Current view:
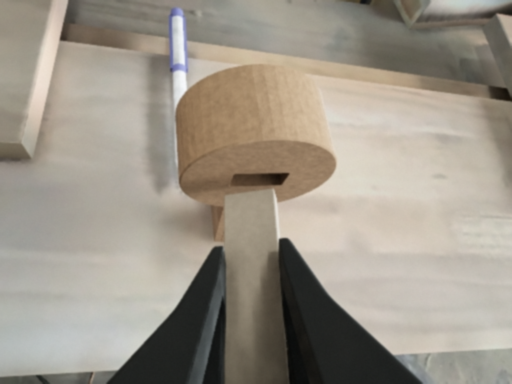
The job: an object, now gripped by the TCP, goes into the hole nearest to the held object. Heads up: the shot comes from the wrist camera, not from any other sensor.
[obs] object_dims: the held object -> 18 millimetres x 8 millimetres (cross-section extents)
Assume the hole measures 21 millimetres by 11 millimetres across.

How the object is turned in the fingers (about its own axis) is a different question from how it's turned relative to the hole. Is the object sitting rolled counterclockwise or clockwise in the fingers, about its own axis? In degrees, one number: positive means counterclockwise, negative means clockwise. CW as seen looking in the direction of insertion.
10
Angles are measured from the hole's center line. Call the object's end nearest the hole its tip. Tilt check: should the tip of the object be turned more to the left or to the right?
left
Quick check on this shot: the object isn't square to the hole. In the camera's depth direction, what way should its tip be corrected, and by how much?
Toward the camera, 10°
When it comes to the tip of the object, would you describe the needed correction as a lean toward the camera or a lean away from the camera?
Toward
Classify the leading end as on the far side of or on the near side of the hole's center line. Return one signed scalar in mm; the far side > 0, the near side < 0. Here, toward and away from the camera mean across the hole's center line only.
-0.4
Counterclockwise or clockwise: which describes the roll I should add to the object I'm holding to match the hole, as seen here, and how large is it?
Clockwise, 23°.
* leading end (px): (250, 196)
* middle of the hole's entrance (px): (259, 179)
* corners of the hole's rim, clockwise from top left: (234, 173), (290, 172), (281, 185), (228, 186)
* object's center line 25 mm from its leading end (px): (253, 262)
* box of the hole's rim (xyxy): [228, 172, 290, 186]
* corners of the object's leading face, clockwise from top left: (223, 194), (273, 187), (276, 198), (229, 205)
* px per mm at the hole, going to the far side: 1.1
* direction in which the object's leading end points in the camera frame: [-0.05, -0.85, 0.52]
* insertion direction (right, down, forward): [-0.13, -0.92, 0.37]
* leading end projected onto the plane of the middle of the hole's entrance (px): (248, 180)
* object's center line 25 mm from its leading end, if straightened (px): (259, 265)
